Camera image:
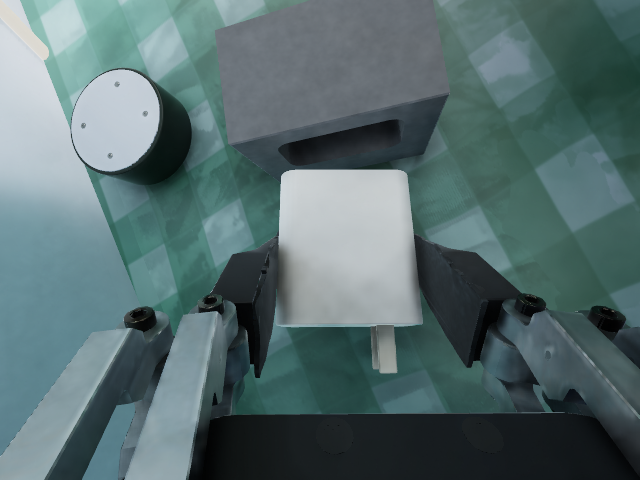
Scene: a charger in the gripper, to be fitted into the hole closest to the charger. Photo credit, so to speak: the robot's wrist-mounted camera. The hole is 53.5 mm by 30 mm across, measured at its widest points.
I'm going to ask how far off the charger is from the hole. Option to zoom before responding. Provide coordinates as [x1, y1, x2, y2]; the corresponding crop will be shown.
[150, 70, 510, 430]
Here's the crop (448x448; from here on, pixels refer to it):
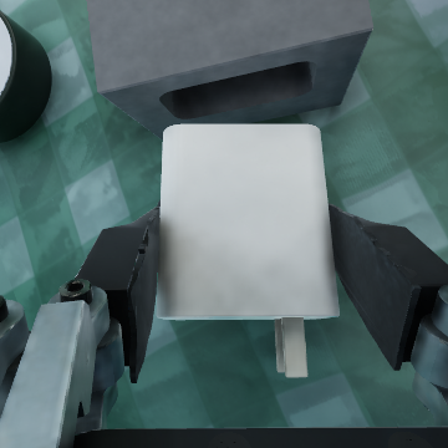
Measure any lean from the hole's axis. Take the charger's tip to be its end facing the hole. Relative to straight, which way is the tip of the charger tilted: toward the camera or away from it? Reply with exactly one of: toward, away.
away
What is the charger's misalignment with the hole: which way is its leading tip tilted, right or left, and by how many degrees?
Right, 5.9 degrees
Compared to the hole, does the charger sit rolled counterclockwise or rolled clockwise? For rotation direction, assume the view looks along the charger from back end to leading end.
clockwise
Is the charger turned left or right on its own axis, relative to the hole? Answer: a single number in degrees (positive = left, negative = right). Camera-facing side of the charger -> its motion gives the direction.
-12.9
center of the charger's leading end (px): [239, 144]
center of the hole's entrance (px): [238, 94]
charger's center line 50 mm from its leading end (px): [244, 287]
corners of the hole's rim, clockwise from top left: [153, 94], [318, 57], [312, 93], [179, 121]
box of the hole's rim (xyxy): [153, 57, 318, 121]
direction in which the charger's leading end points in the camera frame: [-0.01, -0.95, 0.31]
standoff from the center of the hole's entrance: 18.1 mm
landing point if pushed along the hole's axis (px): [232, 95]
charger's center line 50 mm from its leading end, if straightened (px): [261, 286]
